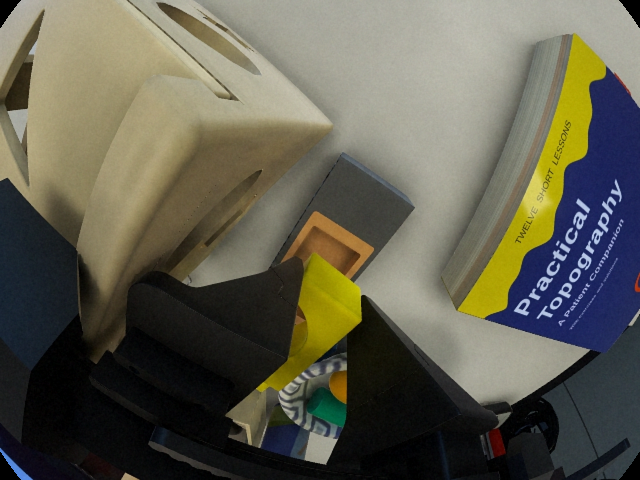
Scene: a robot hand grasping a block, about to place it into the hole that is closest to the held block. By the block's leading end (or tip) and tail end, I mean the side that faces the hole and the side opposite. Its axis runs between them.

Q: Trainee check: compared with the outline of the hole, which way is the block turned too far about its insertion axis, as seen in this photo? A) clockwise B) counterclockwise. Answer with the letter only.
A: A
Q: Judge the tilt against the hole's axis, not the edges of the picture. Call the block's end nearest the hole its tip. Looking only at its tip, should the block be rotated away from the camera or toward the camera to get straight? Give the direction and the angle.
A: Toward the camera, 9°
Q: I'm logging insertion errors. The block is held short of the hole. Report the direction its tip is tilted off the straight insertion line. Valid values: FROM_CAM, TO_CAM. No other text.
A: FROM_CAM
